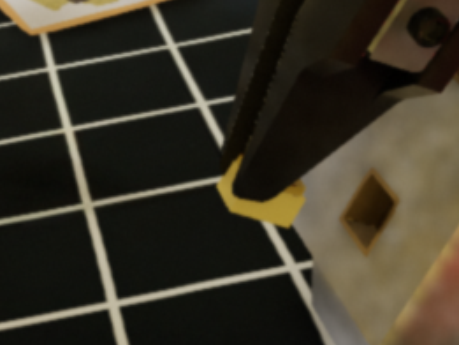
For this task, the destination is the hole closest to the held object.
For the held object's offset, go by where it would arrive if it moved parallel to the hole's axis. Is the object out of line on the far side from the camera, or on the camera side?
On the camera side, 1 mm.
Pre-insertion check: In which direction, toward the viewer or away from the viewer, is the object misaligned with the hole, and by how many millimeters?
Toward the viewer, 1 mm
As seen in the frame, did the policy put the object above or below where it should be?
Below
